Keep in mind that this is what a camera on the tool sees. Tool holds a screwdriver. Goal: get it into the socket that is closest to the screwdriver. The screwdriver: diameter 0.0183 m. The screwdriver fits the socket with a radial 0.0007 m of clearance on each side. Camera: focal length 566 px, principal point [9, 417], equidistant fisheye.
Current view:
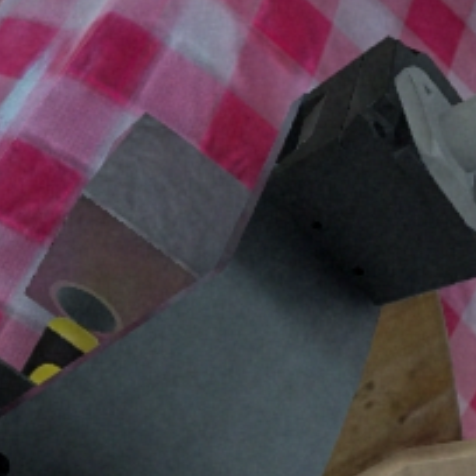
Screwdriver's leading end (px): [82, 328]
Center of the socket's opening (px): [85, 310]
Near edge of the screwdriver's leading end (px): [83, 327]
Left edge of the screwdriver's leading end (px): [60, 312]
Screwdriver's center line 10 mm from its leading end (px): [62, 356]
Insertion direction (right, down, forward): [0.55, -0.80, 0.23]
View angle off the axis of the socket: 63°
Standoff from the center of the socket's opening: 2.6 mm
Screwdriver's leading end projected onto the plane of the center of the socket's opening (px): [87, 322]
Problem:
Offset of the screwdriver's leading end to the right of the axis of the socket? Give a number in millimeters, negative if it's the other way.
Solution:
2.3
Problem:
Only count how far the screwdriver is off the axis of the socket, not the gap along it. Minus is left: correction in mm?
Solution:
-2.3 mm
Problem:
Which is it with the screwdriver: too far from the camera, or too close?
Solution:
Too far from the camera, 5.8 mm.
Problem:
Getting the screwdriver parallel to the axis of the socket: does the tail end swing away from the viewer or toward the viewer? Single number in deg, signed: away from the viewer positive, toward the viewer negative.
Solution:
-23
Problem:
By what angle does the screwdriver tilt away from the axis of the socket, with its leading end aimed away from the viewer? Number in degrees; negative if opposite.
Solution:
-23
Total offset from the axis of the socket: 6.3 mm
